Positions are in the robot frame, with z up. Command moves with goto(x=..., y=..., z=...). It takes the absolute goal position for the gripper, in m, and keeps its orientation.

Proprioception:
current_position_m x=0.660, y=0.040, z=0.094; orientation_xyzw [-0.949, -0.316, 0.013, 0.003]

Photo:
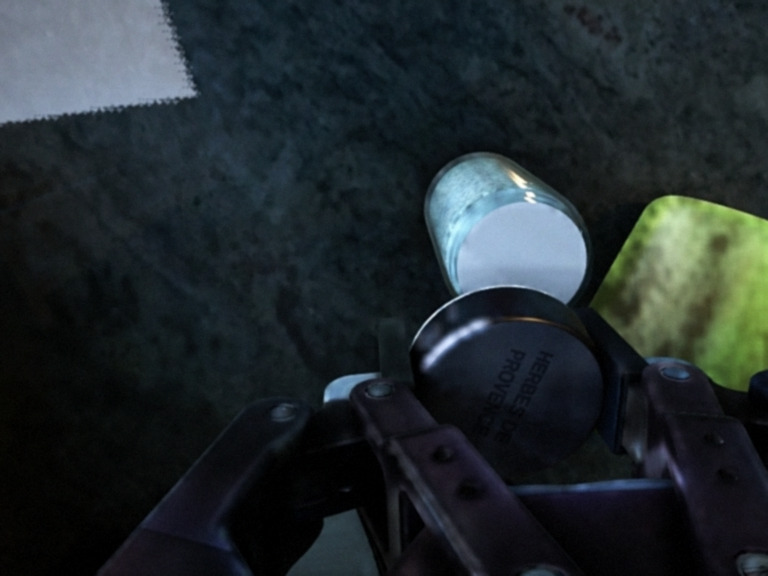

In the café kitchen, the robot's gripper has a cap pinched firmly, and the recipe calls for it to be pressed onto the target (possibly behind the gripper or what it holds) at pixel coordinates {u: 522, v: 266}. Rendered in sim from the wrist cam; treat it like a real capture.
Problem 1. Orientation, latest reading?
[-0.949, -0.316, 0.013, 0.003]
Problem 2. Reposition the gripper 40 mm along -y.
goto(x=0.660, y=0.000, z=0.094)
